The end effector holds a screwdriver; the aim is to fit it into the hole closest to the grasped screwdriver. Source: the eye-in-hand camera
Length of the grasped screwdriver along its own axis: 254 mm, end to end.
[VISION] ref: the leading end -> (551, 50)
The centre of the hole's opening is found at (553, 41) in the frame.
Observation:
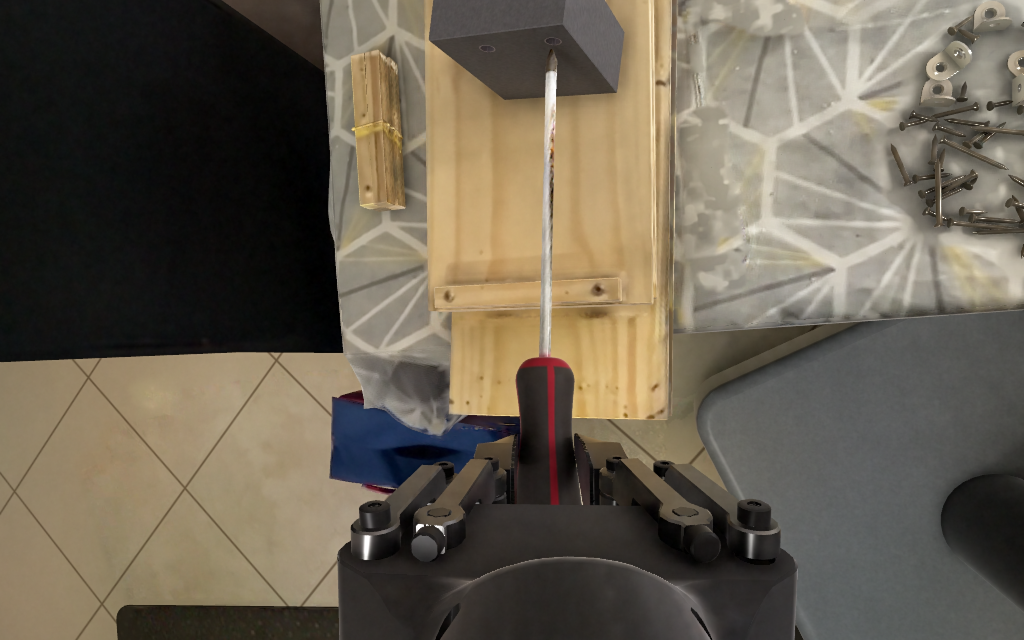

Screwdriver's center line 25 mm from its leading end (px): (551, 97)
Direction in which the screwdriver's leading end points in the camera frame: [0.01, -0.97, 0.23]
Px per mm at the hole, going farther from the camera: 1.0
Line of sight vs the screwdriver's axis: 52 degrees
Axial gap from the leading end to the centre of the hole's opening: 2.4 mm
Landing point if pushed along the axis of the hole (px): (552, 44)

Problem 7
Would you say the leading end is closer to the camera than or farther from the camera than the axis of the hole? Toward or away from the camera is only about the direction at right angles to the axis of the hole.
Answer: Farther

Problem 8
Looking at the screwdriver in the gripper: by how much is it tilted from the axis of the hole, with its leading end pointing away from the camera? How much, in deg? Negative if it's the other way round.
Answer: 15

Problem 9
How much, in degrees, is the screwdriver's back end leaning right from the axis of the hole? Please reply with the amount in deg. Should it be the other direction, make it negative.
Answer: 6

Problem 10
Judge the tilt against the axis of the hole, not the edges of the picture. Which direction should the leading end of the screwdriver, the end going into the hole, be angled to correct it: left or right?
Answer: right
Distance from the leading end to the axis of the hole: 3.7 mm
